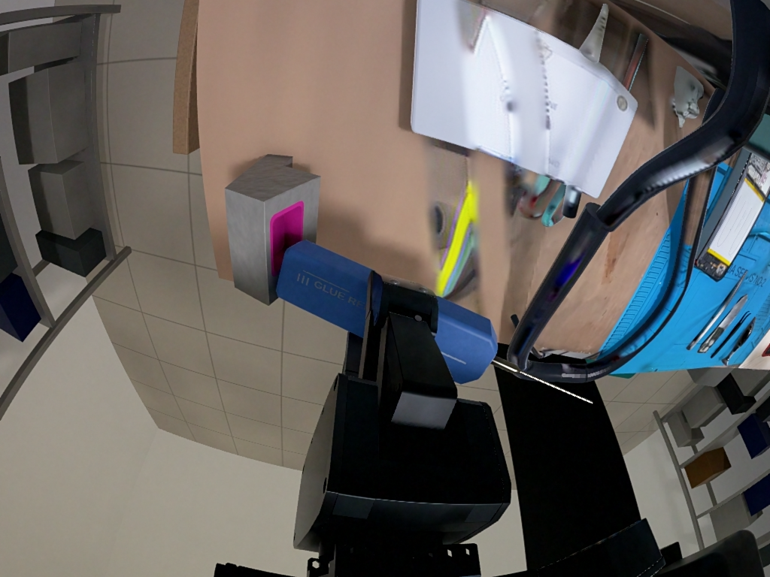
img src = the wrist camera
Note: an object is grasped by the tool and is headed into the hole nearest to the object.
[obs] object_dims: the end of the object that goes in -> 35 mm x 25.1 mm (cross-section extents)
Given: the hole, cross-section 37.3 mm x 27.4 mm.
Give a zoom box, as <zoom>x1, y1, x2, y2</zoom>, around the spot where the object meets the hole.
<zoom>230, 130, 510, 410</zoom>
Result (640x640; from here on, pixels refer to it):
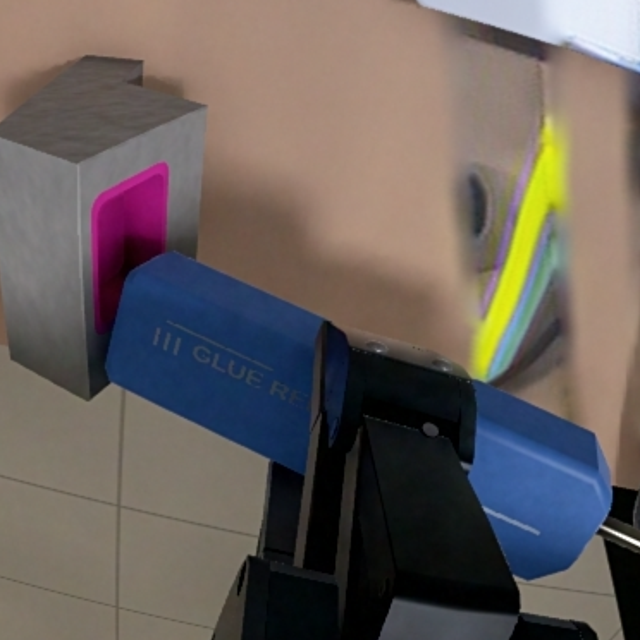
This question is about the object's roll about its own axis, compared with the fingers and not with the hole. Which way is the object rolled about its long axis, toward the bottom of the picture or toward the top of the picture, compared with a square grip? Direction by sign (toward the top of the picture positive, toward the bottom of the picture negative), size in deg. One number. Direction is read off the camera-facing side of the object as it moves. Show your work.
Across its leading end, its midline runs from (121, 361) to (146, 258)
Square in the fingers, that would run from (124, 358) to (143, 260)
So it's rolled about 6° toward the top of the picture
Answer: 6
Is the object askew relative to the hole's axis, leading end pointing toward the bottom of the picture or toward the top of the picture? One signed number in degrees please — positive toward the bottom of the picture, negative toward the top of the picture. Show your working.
Leading end at (133, 311)
50 mm back along its center line: (295, 387)
If it were straight, that would be at (288, 382)
The difference has a component of 3.6 px toward the bottom of the picture
At about 3.86 px/mm, that's 3.6 / 3.86 = 0.9 mm
Its back end leans asin(0.9 / 50) = 1° that way, so its leading end points toward the top of the picture
Answer: -1
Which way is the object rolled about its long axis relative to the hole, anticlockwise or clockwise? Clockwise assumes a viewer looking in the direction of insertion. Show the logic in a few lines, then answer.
Across its leading end, its midline runs from (121, 361) to (146, 258)
Matched to the hole, that would run from (127, 355) to (139, 263)
So it's rolled about 13° clockwise
Answer: Clockwise
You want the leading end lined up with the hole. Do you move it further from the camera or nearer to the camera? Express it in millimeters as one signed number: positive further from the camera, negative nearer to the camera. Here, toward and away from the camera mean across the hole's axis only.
-8.3
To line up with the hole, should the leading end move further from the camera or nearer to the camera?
Nearer
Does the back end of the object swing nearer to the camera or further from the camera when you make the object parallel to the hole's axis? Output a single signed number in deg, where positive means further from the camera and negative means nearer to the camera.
-11
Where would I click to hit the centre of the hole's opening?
(131, 248)
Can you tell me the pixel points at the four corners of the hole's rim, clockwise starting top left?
(96, 205), (164, 169), (160, 284), (100, 328)
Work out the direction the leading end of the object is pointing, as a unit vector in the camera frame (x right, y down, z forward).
[-0.91, -0.41, 0.06]
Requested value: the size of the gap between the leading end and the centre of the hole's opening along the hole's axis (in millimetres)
3.6
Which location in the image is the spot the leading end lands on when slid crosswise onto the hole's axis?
(141, 253)
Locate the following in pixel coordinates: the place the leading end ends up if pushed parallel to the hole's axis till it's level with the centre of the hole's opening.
(123, 307)
